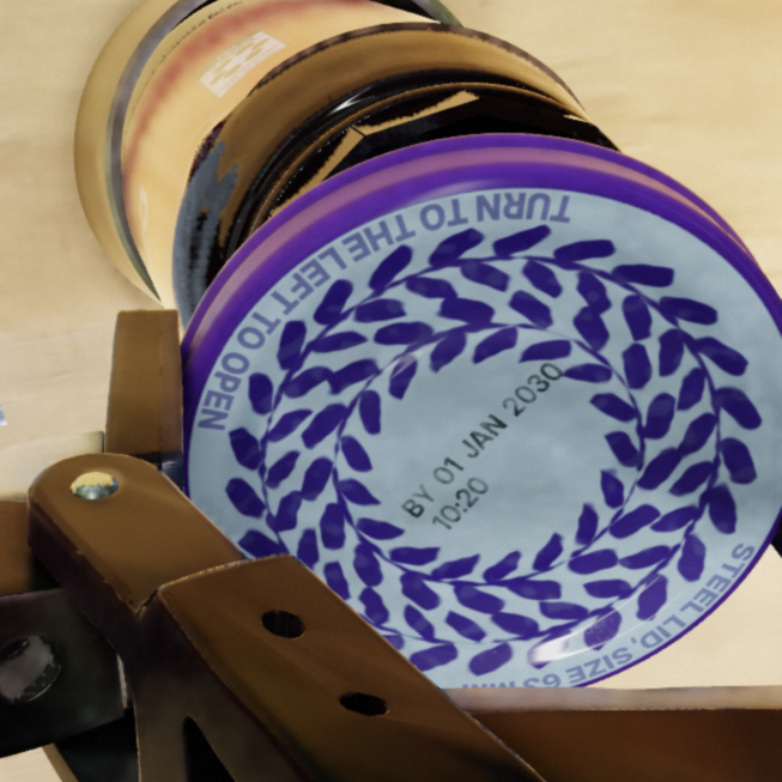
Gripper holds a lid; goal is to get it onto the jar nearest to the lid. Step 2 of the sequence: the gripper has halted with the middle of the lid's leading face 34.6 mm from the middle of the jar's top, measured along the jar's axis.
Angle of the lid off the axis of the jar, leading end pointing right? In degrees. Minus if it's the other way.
7
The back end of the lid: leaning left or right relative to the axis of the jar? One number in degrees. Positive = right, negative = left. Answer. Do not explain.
-7
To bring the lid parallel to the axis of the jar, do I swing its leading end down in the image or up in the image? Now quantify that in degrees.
down, 10°
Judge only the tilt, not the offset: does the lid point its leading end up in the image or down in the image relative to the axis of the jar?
up
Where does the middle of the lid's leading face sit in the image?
(473, 421)
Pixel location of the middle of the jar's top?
(474, 325)
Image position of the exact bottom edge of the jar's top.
(462, 533)
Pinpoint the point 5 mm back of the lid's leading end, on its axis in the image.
(482, 445)
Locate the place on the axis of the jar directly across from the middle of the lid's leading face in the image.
(580, 418)
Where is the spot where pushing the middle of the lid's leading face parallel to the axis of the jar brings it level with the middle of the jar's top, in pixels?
(385, 326)
